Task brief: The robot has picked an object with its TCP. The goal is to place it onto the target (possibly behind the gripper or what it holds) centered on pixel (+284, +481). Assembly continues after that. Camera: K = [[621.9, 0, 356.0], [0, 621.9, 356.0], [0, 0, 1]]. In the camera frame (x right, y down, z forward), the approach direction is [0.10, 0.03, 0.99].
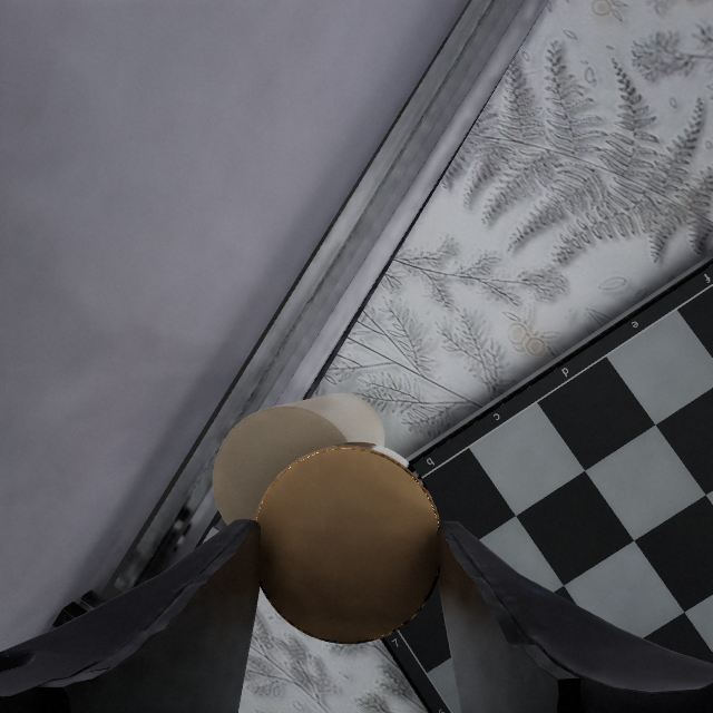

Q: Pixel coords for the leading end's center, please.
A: (357,519)
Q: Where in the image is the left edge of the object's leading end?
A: (281,517)
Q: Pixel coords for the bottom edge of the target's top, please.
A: (283,557)
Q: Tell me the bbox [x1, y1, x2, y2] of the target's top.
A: [211, 407, 357, 556]
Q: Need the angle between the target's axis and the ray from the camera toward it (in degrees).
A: 16
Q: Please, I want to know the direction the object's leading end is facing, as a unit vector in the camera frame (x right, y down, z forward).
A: [0.07, 0.11, 0.99]
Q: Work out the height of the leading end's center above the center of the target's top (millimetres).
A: 2.7
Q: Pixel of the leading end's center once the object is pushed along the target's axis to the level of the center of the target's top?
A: (358,517)
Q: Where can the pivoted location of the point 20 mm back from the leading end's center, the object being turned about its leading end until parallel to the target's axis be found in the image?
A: (348,538)
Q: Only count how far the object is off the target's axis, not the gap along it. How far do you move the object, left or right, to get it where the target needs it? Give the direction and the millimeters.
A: 21.3 mm left
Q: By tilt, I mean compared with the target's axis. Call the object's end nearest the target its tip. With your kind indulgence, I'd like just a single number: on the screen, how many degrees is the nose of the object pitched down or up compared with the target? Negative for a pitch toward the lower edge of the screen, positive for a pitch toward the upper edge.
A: -5°
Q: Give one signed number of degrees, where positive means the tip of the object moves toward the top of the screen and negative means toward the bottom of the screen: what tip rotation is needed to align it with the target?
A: 5
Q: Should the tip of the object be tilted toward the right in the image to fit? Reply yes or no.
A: yes
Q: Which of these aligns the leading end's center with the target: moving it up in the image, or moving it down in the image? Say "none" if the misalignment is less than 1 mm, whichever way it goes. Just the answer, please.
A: Up
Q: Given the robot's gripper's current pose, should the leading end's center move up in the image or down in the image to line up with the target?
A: Up
